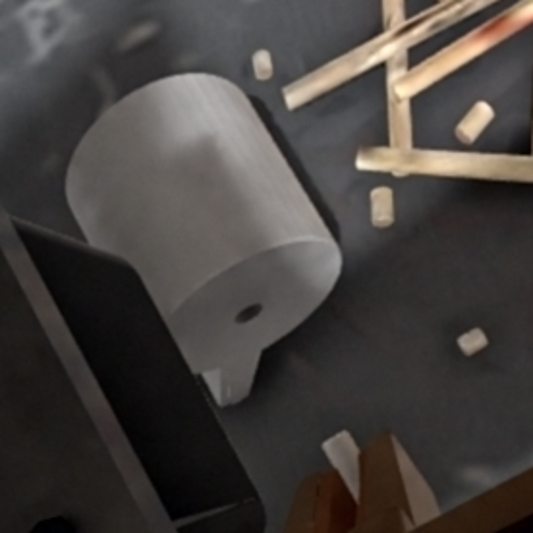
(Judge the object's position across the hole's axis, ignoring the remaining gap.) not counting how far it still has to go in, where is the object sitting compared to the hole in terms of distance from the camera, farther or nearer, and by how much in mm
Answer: nearer, 6 mm
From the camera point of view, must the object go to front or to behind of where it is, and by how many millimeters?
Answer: To behind, 6 mm
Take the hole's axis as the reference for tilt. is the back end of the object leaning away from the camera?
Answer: yes
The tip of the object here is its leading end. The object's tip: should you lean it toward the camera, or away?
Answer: away
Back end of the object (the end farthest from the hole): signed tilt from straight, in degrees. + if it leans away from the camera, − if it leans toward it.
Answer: 7°
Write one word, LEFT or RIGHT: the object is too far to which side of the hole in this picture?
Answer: RIGHT
